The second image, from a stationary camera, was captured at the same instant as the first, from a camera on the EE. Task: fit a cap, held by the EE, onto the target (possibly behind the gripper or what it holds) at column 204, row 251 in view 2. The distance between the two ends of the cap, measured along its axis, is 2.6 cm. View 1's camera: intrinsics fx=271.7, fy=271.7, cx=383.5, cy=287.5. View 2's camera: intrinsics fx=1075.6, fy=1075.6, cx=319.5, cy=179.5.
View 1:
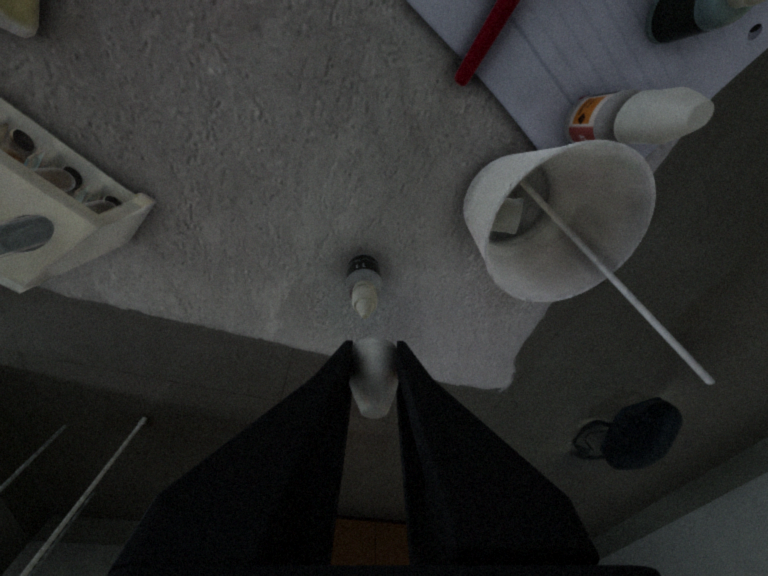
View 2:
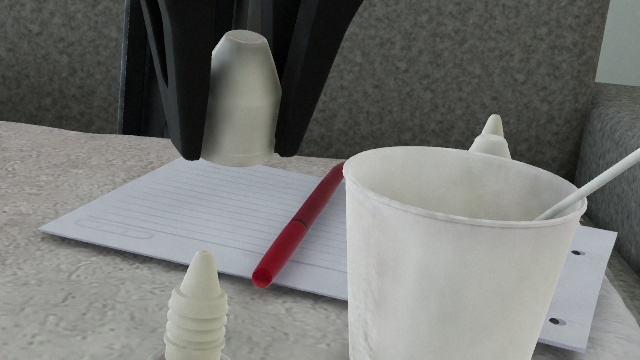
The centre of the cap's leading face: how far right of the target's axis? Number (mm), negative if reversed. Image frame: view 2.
3
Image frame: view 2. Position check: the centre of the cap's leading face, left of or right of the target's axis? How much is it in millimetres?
right, 3 mm
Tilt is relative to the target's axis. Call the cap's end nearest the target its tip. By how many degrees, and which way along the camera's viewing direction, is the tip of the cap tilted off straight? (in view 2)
13° away from the camera
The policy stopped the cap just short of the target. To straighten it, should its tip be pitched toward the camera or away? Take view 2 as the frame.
Its tip should be pitched toward the camera.
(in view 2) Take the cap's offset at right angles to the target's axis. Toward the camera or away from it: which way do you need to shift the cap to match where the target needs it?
Toward
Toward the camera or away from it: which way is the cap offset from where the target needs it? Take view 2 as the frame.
Away
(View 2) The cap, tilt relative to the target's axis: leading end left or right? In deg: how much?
left, 3°
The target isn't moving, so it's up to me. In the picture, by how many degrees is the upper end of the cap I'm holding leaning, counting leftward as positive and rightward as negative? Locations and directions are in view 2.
-3°
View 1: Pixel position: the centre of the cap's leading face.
(373, 351)
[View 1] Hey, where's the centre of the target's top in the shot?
(365, 316)
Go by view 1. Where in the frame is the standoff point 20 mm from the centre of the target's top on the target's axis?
(364, 344)
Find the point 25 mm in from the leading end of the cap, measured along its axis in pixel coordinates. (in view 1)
(374, 412)
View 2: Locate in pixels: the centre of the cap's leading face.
(229, 145)
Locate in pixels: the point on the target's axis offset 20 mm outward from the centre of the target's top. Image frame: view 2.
(211, 166)
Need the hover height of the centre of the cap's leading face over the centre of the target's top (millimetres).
25 mm
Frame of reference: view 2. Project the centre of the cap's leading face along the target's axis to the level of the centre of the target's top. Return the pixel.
(220, 251)
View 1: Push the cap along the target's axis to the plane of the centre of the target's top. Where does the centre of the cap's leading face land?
(372, 315)
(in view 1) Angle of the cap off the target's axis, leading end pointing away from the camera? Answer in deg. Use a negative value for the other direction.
-13
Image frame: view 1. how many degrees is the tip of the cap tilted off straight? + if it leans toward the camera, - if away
+13°
